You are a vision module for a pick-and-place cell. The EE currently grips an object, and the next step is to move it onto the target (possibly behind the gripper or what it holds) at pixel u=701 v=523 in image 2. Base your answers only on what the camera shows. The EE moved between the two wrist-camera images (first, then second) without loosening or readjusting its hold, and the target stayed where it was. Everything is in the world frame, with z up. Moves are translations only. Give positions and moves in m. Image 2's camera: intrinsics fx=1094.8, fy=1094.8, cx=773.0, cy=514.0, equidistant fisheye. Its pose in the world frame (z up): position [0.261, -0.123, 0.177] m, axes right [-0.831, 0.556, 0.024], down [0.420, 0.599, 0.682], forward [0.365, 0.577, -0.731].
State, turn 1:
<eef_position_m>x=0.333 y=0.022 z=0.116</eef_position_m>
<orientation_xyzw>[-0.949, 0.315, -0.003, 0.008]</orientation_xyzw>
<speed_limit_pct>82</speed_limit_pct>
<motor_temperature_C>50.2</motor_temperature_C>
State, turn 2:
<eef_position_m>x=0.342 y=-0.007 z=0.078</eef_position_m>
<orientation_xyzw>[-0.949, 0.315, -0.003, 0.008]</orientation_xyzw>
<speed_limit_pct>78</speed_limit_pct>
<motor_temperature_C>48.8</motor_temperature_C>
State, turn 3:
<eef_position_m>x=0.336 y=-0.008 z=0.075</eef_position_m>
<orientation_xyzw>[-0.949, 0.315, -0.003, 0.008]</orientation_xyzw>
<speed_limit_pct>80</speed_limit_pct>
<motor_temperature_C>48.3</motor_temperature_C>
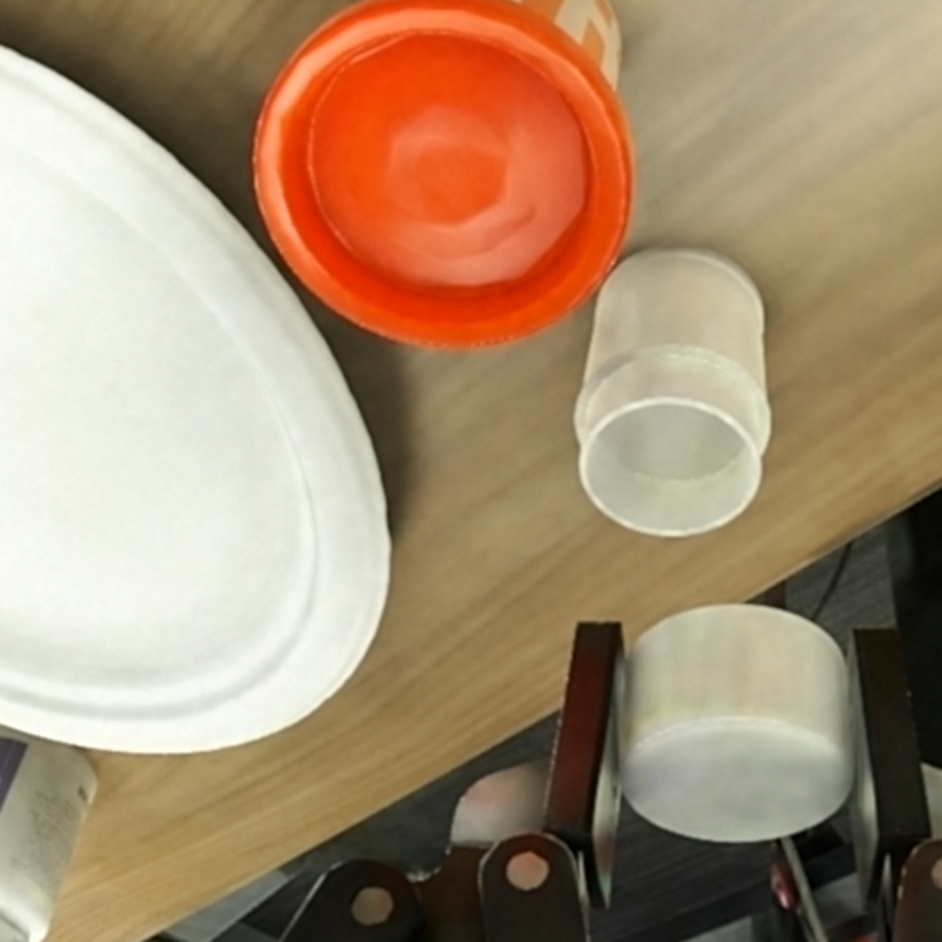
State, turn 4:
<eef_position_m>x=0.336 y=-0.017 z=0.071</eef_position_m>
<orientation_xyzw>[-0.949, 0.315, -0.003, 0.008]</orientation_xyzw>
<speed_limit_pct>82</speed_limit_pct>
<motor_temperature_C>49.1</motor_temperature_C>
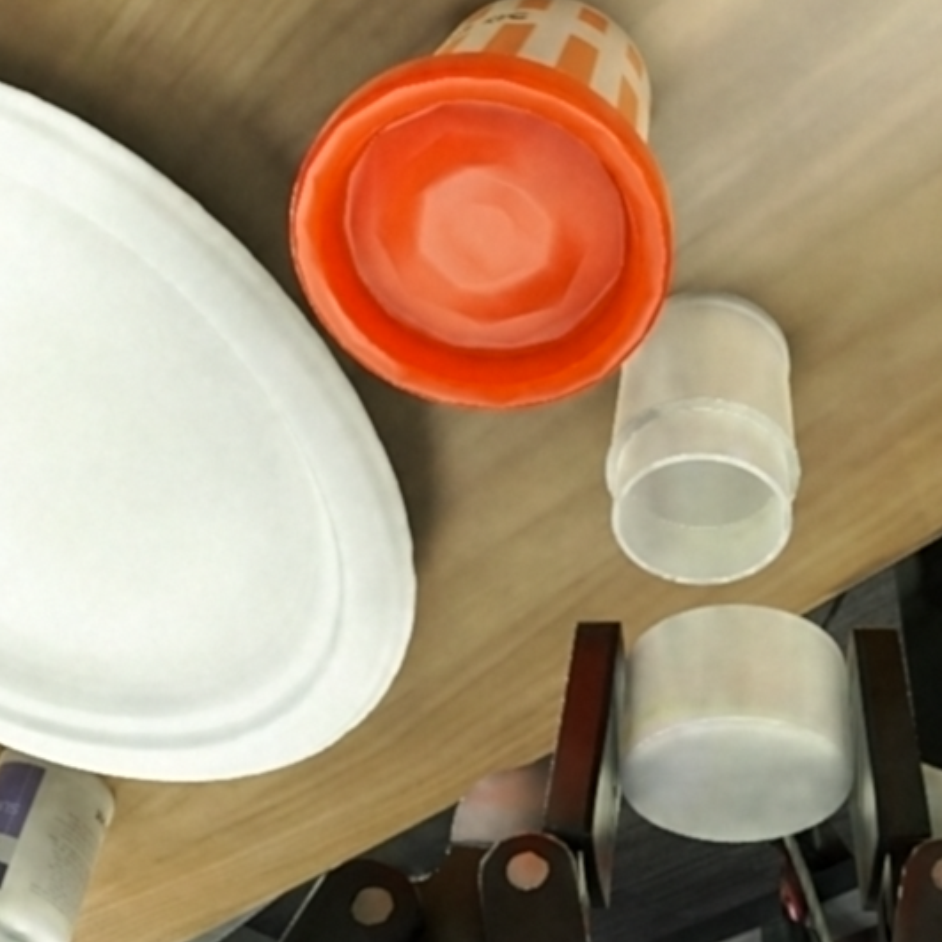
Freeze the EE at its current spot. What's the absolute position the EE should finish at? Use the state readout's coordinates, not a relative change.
x=0.336 y=-0.017 z=0.071
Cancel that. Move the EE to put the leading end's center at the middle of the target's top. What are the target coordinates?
x=0.339 y=-0.023 z=0.042
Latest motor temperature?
49.1 C
